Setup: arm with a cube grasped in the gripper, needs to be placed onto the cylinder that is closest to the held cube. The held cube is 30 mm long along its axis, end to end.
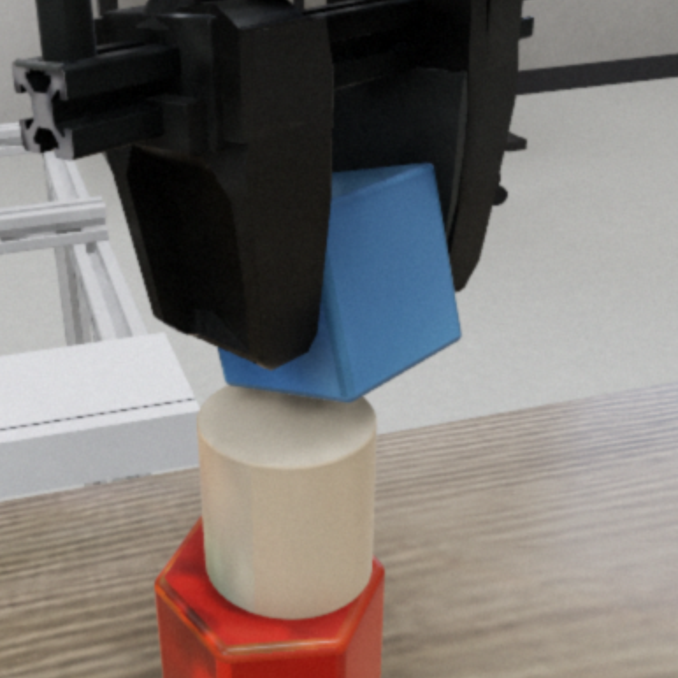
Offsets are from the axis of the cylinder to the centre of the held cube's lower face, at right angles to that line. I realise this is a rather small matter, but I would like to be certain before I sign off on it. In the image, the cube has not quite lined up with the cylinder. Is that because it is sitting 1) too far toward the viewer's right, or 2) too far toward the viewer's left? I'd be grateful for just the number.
1
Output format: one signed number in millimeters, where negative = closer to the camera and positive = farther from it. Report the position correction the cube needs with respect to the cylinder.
-10
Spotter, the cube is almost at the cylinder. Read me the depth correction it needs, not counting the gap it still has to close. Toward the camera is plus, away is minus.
+10 mm
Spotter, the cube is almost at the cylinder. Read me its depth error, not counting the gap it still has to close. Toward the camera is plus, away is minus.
-10 mm
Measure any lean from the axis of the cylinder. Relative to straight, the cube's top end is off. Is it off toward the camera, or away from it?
away
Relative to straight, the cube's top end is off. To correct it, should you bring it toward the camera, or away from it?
toward
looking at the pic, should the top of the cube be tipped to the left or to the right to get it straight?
right
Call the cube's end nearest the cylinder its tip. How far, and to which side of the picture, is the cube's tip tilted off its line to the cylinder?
11° to the right
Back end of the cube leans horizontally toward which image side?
Left
